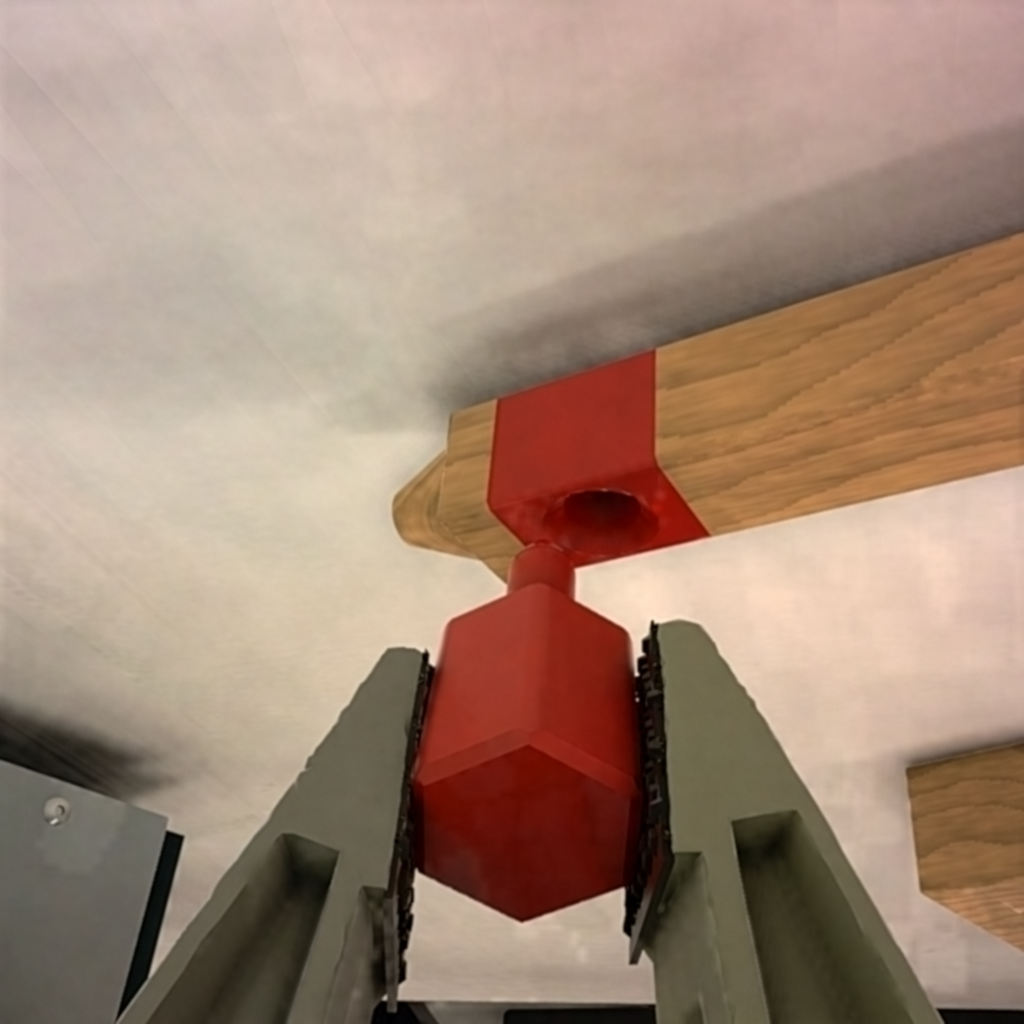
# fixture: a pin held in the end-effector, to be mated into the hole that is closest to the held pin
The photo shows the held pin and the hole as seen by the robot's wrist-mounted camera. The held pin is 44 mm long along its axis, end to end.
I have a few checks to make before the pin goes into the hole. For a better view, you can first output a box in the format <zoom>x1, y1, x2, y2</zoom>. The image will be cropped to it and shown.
<zoom>290, 440, 730, 880</zoom>
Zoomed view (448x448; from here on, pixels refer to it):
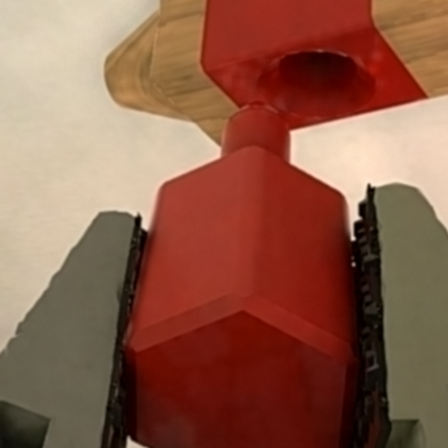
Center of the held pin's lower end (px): (258, 113)
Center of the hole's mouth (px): (317, 85)
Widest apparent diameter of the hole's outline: 107 px
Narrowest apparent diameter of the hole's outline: 59 px
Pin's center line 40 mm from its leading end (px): (241, 367)
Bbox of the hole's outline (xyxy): [263, 54, 370, 113]
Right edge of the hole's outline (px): (371, 88)
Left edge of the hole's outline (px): (263, 82)
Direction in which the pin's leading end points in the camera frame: [0.06, -0.45, 0.89]
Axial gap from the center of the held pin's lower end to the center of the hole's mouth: 3.6 mm
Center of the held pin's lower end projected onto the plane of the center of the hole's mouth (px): (260, 85)

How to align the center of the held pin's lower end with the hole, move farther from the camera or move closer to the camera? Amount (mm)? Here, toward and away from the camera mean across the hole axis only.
Closer, 0.5 mm

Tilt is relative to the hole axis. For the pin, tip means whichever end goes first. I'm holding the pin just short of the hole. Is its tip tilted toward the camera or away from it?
Away from the camera.

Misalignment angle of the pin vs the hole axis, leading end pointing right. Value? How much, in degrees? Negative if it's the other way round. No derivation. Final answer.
-1
